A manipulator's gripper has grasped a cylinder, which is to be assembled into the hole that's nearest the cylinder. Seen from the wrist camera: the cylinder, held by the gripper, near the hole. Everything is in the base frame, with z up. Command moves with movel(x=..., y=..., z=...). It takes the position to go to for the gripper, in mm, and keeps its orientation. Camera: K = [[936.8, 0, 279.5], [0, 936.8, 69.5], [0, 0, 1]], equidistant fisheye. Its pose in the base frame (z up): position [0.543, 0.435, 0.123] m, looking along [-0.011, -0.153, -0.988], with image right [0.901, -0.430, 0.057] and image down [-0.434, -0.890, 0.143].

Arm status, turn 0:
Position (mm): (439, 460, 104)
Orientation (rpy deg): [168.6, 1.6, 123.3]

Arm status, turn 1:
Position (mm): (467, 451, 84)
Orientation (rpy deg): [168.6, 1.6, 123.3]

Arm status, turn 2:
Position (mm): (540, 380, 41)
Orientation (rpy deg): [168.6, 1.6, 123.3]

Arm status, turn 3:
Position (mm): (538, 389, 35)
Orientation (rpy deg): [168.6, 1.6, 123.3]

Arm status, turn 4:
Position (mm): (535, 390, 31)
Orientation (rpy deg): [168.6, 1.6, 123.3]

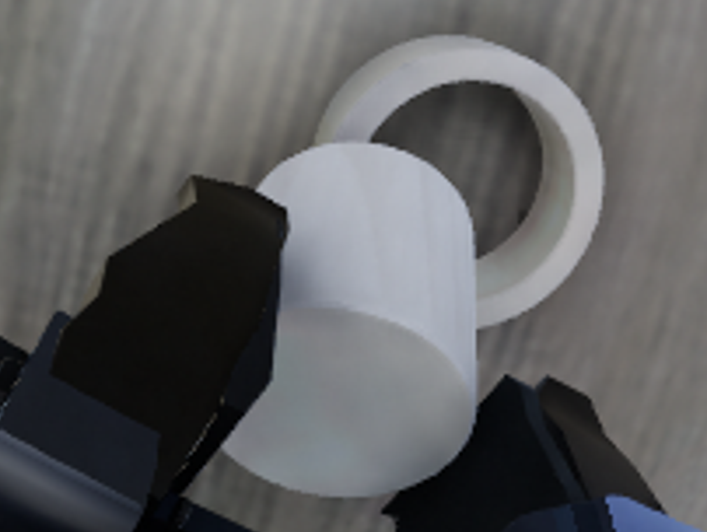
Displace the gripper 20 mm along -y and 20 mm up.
movel(x=535, y=370, z=51)
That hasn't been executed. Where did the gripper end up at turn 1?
(467, 451, 84)
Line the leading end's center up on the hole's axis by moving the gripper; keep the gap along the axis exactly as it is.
movel(x=551, y=385, z=31)
